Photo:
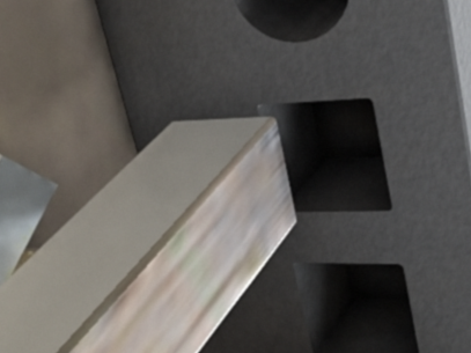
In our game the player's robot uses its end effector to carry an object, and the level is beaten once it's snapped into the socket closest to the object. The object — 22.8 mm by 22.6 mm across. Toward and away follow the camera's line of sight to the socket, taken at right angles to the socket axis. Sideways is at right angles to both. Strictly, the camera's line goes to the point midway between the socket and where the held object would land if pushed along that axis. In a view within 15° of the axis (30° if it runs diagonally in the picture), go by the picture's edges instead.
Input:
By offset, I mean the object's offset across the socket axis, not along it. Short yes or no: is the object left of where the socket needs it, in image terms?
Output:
Yes
